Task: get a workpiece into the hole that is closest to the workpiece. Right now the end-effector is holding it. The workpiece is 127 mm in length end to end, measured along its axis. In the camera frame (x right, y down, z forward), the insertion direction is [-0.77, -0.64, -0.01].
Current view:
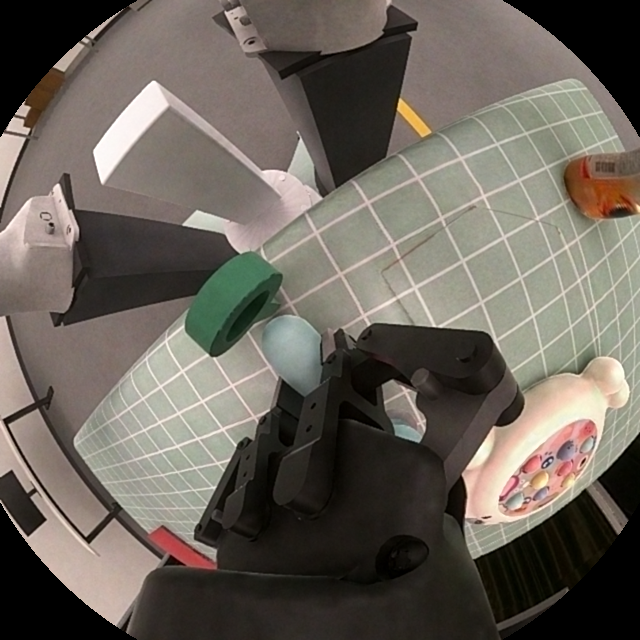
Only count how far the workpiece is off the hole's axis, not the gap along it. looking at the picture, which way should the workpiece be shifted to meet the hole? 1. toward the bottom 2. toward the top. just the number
1
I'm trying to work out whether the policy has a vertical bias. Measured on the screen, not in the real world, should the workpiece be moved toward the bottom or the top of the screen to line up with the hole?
Bottom
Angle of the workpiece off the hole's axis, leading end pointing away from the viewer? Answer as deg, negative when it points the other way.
+4
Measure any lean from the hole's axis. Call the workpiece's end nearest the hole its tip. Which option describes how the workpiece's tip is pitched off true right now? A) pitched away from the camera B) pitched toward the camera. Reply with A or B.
A
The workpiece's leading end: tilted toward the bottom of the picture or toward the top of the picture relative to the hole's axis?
Up
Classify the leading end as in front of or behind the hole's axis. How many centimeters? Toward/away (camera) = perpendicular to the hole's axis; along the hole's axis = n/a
Can't tell exactly from this view: somewhere between 0.10 cm in front and 1.10 cm behind. A closer look or another angle would help.
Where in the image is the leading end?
(270,322)
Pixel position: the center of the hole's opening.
(248,316)
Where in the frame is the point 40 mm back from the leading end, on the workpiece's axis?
(317,375)
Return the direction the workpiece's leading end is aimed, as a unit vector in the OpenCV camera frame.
[-0.67, -0.74, 0.09]
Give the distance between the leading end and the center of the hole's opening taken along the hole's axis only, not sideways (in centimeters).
1.10 cm
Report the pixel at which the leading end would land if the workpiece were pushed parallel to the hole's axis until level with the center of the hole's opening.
(255,309)
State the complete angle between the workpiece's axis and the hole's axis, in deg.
10 degrees
